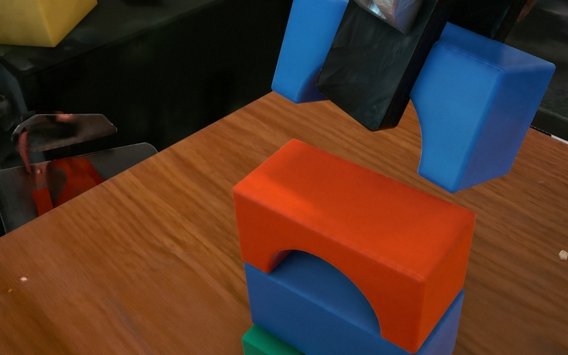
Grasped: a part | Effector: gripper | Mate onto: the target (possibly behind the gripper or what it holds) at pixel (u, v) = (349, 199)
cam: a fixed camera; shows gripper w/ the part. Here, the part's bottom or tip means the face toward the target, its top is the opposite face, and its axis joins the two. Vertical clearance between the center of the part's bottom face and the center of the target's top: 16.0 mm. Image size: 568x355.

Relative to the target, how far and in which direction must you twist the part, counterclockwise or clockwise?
Twist it 8° counterclockwise.
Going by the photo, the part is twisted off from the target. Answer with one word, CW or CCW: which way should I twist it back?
CCW
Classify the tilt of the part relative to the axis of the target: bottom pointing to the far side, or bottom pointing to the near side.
near side
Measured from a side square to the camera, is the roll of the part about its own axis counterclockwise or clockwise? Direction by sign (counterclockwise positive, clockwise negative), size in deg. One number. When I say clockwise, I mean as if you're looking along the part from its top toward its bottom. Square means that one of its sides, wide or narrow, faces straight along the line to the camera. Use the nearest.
-30
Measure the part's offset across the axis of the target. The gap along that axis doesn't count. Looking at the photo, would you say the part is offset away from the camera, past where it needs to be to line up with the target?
Yes
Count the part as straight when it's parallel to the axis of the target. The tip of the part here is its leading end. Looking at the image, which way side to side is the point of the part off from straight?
Left
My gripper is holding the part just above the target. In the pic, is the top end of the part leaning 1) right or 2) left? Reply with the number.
1
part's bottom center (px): (384, 131)
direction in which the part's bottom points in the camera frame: [-0.24, 0.87, 0.43]
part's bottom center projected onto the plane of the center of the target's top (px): (381, 178)
